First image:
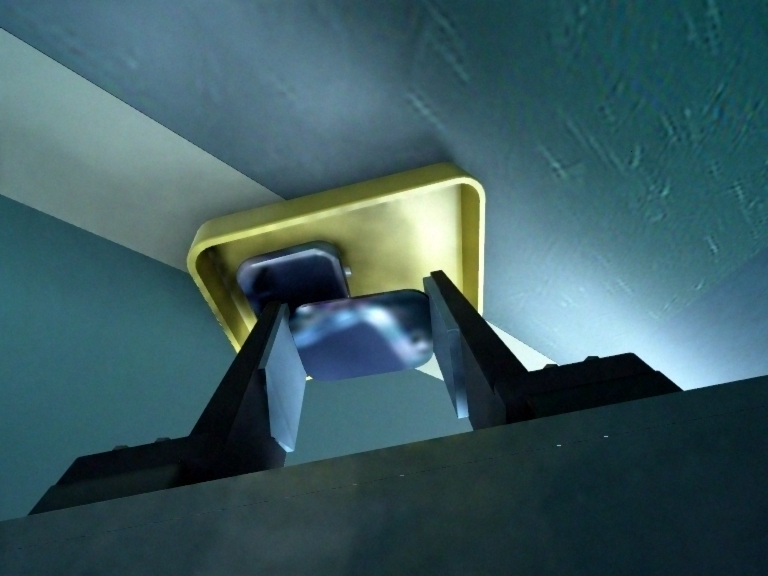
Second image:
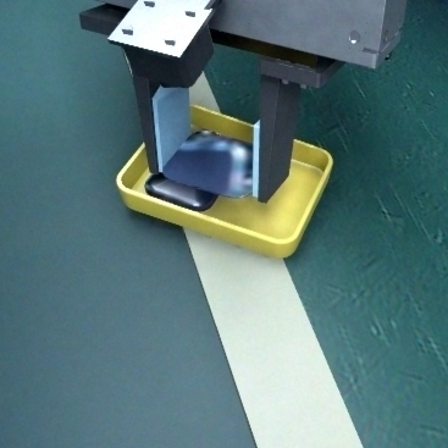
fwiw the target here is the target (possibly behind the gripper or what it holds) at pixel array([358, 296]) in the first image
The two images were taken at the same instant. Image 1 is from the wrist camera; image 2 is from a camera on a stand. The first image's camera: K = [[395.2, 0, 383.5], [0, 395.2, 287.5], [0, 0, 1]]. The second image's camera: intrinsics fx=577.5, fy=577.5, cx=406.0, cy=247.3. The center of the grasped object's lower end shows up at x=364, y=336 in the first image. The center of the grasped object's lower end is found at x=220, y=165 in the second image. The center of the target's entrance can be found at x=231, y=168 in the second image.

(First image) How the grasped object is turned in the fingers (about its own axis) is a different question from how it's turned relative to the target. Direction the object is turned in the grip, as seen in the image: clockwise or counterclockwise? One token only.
clockwise
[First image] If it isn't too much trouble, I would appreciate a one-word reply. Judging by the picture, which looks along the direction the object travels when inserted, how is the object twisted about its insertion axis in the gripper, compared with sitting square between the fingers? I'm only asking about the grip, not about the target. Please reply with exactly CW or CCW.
CW
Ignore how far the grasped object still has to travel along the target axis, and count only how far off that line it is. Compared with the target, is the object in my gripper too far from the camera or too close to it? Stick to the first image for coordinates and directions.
It's too far from the camera.
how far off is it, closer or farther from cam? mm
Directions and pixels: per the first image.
farther, 9 mm
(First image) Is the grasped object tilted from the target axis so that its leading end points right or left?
Right
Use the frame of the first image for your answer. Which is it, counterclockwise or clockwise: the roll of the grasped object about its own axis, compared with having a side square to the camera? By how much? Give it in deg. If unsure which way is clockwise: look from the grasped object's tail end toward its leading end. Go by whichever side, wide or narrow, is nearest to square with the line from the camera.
4° counterclockwise
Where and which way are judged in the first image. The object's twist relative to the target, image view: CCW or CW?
CW
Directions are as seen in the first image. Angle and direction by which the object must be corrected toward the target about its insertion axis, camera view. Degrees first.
2° counterclockwise
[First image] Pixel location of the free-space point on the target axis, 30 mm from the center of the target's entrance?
x=378, y=360
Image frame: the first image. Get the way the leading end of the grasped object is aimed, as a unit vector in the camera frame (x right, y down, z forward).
[-0.11, -0.62, 0.77]
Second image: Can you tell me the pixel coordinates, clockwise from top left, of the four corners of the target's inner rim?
x=180, y=102, x=332, y=155, x=289, y=244, x=114, y=184
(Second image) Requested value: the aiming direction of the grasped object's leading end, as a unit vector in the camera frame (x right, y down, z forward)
[-0.09, 0.62, 0.78]
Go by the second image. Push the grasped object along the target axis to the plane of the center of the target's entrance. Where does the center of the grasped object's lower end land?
x=220, y=179
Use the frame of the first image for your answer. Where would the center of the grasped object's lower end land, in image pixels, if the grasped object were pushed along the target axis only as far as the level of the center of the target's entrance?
x=359, y=315
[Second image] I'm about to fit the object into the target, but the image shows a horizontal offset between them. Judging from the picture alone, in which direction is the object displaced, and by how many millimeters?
Left, 5 mm.
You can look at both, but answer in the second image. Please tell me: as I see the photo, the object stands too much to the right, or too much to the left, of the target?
Too much to the left
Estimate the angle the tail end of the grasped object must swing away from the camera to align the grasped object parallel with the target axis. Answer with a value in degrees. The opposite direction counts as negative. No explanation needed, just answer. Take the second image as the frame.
-4
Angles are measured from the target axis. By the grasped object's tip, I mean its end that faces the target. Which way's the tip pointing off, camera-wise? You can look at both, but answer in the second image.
Toward the camera.
